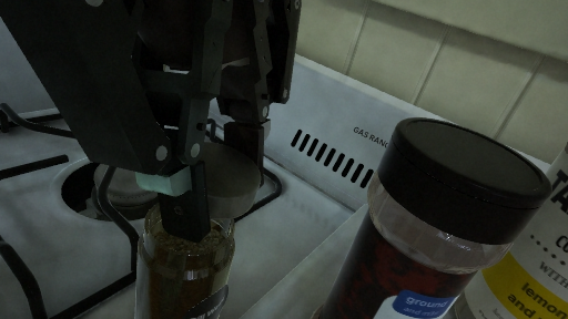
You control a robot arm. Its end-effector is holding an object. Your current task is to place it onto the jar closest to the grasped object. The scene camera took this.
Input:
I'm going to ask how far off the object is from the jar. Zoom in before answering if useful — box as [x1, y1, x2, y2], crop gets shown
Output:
[110, 80, 340, 310]
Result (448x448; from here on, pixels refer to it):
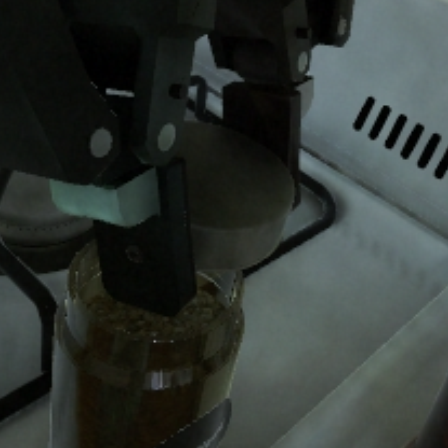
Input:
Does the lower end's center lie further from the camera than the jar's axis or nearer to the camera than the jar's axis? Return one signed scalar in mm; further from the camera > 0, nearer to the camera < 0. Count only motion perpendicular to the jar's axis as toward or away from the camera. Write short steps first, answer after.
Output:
Lower end at (197, 211), jar at (159, 276)
Gap along the axis ≈ 2.9 mm
Pushed straight on, it lands at (196, 220)
Its miss has a component of 59.9 px further from the camera
Scale that way ≈ 2.65 px/mm
Offset = 59.9 / 2.65 = 22.6 mm
Answer: +22.6
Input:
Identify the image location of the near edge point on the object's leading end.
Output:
(189, 272)
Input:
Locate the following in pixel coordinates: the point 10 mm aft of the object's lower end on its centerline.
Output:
(206, 180)
